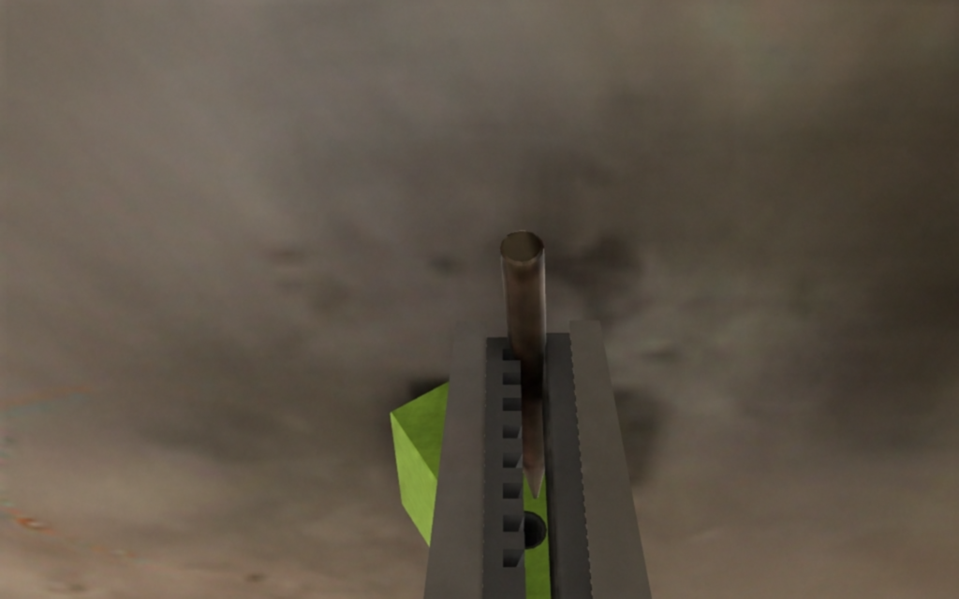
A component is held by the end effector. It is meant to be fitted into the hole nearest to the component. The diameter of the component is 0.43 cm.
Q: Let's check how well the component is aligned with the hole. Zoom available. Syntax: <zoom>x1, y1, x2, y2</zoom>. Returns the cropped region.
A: <zoom>380, 330, 640, 590</zoom>
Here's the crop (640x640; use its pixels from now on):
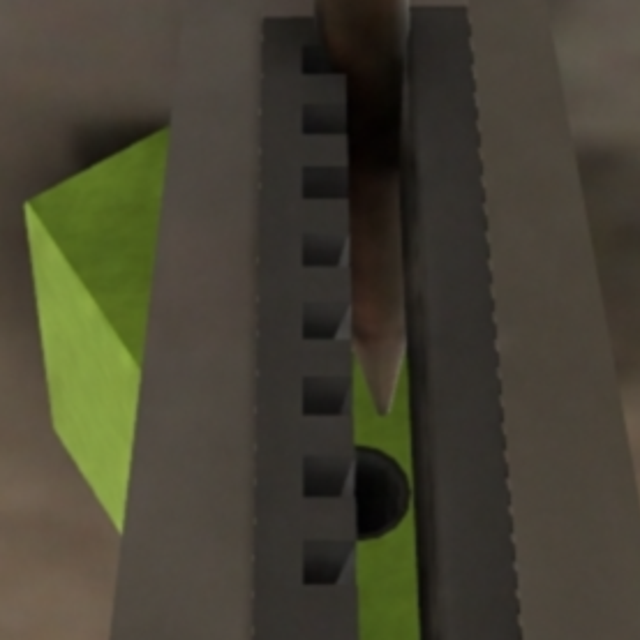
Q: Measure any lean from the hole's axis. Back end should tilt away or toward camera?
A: away
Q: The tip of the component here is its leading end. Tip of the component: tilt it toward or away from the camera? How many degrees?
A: Toward, 7.1°
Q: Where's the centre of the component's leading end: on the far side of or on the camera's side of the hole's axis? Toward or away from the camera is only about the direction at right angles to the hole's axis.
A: Far side
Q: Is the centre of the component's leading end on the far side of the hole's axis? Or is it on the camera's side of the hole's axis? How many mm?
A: 3.7 mm to the far side
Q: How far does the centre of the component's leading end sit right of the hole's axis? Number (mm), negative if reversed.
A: 1.2
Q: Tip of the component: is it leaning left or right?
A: Right.
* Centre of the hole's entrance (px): (358, 492)
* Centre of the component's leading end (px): (382, 410)
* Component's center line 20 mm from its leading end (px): (375, 272)
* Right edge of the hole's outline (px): (404, 496)
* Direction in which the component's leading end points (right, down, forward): [0.07, 0.54, 0.84]
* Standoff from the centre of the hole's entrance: 3.9 mm
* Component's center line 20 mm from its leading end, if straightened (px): (396, 234)
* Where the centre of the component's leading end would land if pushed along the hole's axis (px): (380, 440)
